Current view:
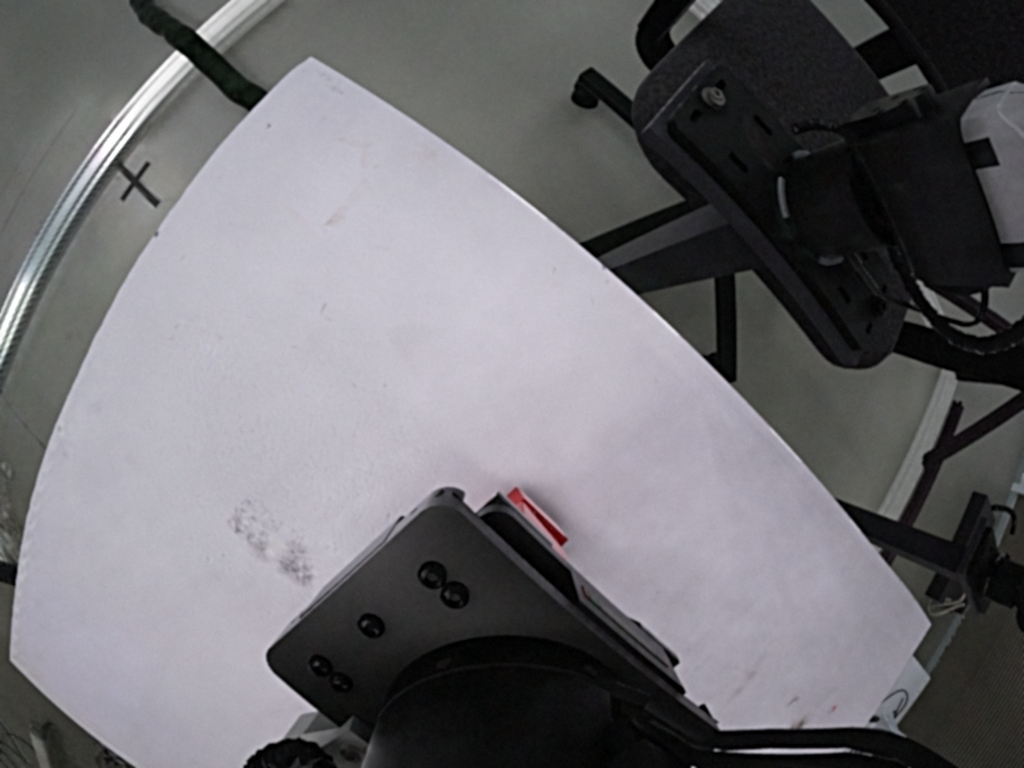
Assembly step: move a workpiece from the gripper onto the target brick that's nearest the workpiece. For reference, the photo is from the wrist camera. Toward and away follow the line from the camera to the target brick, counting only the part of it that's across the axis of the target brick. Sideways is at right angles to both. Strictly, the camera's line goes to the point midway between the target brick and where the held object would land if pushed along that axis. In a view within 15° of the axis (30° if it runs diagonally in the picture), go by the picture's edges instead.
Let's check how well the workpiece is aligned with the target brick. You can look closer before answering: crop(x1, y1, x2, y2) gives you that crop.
crop(420, 440, 600, 620)
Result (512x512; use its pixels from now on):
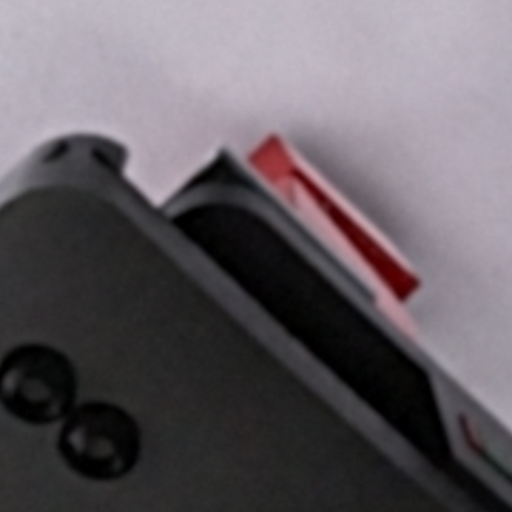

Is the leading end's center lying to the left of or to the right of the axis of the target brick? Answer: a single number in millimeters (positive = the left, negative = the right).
3.9

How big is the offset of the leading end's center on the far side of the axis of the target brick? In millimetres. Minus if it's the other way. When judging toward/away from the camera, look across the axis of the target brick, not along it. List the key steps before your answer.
Leading end at (271,306), target brick at (295,297)
Gap along the axis ≈ 8.4 mm
Pushed straight on, it lands at (261,284)
Its miss has a component of 26.8 px nearer to the camera
Scale that way ≈ 5.55 px/mm
Offset = 26.8 / 5.55 = 4.8 mm
Answer: -4.8

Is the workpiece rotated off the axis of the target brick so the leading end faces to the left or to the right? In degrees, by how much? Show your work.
Leading end at (271,306)
10 mm back along its center line: (273,333)
If it were straight, that would be at (285,333)
The difference has a component of 10.3 px to the left
At about 6.89 px/mm, that's 10.3 / 6.89 = 1.5 mm
Its back end leans asin(1.5 / 10) = 9° that way, so its leading end points to the right
Answer: Right, 9°

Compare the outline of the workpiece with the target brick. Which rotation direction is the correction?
Counterclockwise

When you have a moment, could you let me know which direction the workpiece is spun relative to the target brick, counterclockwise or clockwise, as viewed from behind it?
Clockwise

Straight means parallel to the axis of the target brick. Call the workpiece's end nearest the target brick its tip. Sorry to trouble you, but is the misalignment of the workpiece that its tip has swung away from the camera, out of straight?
Yes
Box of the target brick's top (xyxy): [169, 180, 416, 406]
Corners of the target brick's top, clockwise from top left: (169,303), (300,180), (416,289), (290,406)
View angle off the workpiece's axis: 24°
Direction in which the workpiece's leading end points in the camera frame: [-0.02, -0.06, 1.00]
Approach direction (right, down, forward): [-0.19, -0.08, 0.98]
